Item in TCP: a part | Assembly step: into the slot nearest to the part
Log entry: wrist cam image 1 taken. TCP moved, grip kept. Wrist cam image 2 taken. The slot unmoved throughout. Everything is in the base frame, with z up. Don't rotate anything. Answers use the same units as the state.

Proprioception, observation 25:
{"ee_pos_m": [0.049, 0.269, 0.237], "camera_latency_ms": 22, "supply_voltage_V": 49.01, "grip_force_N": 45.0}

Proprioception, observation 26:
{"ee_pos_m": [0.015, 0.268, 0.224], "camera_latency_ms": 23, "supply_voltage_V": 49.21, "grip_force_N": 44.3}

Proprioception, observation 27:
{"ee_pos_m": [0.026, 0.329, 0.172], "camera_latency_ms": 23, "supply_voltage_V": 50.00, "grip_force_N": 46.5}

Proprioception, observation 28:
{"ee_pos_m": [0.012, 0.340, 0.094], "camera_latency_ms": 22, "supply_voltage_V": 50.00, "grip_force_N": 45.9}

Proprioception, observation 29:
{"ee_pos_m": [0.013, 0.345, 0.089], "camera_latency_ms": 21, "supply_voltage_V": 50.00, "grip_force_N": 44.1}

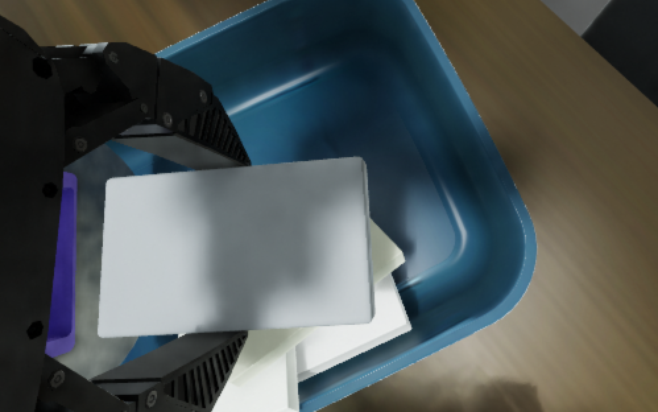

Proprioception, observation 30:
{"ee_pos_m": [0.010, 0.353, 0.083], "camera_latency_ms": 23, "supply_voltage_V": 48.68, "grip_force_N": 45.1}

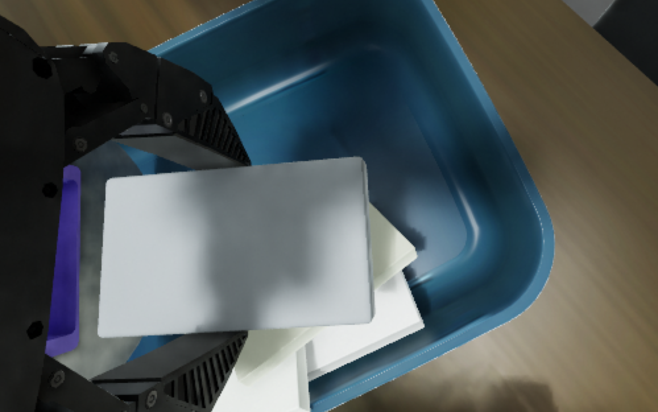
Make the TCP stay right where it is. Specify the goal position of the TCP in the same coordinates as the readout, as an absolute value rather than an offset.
[0.010, 0.353, 0.083]
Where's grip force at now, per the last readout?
45.1 N
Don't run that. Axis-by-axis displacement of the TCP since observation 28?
[-0.002, 0.013, -0.011]
